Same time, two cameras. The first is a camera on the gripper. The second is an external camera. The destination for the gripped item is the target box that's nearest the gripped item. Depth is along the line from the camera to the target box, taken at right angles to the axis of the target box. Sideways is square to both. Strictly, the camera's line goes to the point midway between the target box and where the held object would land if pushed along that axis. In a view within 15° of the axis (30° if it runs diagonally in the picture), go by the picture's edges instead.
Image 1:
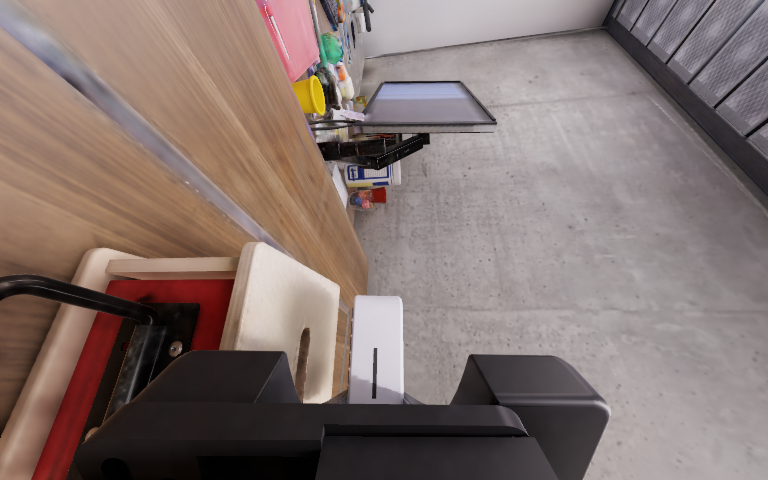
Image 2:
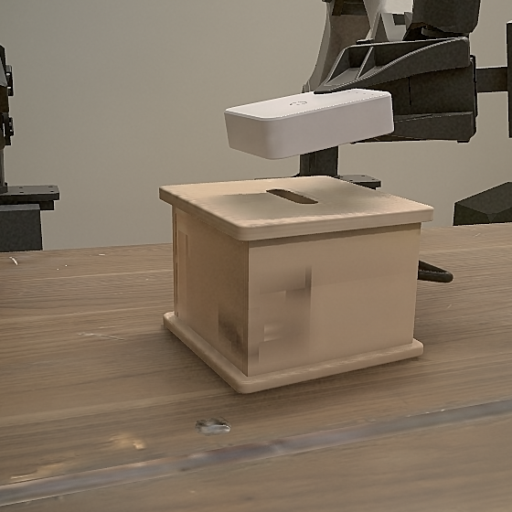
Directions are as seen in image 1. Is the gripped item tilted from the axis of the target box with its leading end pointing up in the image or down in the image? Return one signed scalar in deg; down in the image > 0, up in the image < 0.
1
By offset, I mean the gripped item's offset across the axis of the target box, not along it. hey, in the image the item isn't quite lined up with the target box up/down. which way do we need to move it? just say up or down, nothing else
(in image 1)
down
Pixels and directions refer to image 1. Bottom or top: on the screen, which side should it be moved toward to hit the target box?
bottom
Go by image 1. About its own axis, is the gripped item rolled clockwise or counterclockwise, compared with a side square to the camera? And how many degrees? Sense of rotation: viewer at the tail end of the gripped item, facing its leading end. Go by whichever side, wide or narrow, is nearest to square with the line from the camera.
6° counterclockwise
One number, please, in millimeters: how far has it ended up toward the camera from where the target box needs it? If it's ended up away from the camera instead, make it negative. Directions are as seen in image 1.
+11 mm
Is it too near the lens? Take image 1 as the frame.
Yes
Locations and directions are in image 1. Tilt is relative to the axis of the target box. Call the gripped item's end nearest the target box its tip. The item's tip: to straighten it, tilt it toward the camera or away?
Away, by 10°.
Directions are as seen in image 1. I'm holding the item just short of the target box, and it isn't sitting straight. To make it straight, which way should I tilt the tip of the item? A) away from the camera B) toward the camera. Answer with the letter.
A
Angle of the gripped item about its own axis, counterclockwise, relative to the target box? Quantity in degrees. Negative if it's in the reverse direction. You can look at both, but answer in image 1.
-1
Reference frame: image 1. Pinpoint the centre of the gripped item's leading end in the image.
(354, 361)
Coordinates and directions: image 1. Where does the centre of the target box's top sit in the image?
(301, 371)
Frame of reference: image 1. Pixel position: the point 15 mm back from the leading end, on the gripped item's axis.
(376, 361)
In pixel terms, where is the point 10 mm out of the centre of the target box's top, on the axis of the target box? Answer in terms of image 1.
(315, 371)
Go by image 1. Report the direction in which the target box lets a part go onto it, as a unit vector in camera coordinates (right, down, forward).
[-0.99, 0.03, 0.13]
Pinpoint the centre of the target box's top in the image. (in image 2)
(291, 196)
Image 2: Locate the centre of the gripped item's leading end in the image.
(310, 140)
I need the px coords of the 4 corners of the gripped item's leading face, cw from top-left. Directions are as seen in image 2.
(225, 147), (341, 121), (399, 132), (273, 162)
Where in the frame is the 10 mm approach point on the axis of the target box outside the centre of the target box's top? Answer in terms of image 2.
(291, 182)
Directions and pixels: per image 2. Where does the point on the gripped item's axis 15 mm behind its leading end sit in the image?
(308, 119)
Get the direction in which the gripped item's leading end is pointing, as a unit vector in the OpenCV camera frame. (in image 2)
[0.12, 0.93, 0.35]
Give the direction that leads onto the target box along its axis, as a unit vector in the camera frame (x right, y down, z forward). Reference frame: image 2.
[-0.03, 0.96, 0.27]
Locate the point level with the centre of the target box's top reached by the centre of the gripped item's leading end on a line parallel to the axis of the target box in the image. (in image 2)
(309, 197)
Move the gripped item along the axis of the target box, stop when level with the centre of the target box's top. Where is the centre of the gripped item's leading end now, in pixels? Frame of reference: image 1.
(297, 359)
